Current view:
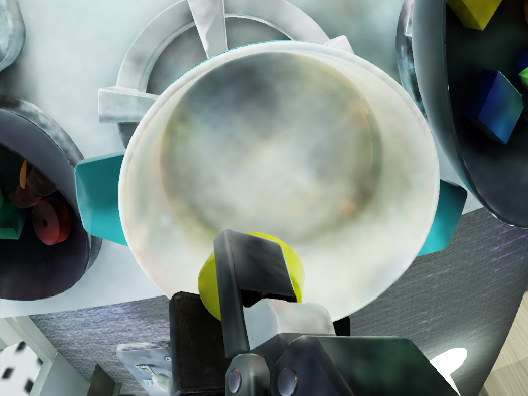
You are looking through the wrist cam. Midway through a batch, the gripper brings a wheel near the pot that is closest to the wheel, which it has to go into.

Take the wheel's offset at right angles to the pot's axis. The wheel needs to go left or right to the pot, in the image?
Right
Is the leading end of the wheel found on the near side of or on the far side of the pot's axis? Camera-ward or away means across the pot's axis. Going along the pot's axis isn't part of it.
far side
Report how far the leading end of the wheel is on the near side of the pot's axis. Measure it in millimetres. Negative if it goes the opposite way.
-16.8
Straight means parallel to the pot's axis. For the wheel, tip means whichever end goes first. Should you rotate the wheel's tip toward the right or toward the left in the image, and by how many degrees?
Toward the left, 15°
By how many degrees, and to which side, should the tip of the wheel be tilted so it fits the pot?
15° to the left
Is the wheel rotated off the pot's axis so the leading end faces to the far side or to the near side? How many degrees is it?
7° to the far side
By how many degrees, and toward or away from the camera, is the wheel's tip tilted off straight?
7 degrees, away from the camera.
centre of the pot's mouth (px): [288, 222]
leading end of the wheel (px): [256, 274]
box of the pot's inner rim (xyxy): [125, 50, 434, 330]
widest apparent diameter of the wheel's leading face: 98 px
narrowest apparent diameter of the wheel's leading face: 77 px
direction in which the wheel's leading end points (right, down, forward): [0.23, -0.36, 0.90]
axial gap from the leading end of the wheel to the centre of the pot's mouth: 5.8 mm
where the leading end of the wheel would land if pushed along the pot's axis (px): [255, 264]
